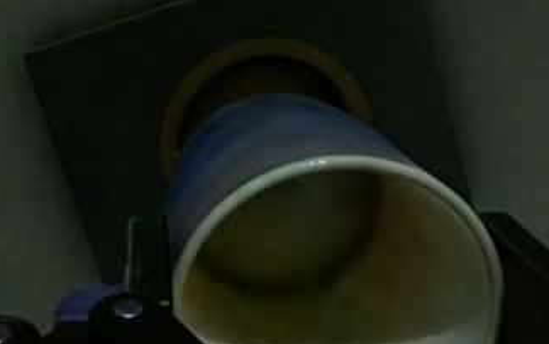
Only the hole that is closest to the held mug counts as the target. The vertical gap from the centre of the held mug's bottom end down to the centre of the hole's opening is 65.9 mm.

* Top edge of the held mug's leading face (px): (277, 91)
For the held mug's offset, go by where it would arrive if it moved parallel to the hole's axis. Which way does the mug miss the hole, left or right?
left
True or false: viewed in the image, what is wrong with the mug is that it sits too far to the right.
False
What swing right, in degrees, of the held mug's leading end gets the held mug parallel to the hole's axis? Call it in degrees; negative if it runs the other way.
2.2
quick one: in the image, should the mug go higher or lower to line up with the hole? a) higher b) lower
b
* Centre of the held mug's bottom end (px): (272, 192)
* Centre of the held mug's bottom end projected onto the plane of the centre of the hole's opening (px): (245, 138)
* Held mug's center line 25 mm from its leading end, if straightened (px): (287, 222)
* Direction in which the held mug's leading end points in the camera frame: [0.00, -0.28, 0.96]
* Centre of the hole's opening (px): (266, 144)
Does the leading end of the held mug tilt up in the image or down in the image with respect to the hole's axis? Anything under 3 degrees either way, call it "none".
Up
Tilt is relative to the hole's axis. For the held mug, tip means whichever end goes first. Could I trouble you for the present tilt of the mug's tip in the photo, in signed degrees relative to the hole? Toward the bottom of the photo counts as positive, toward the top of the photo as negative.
-4.2°
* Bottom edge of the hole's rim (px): (263, 230)
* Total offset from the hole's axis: 7.4 mm
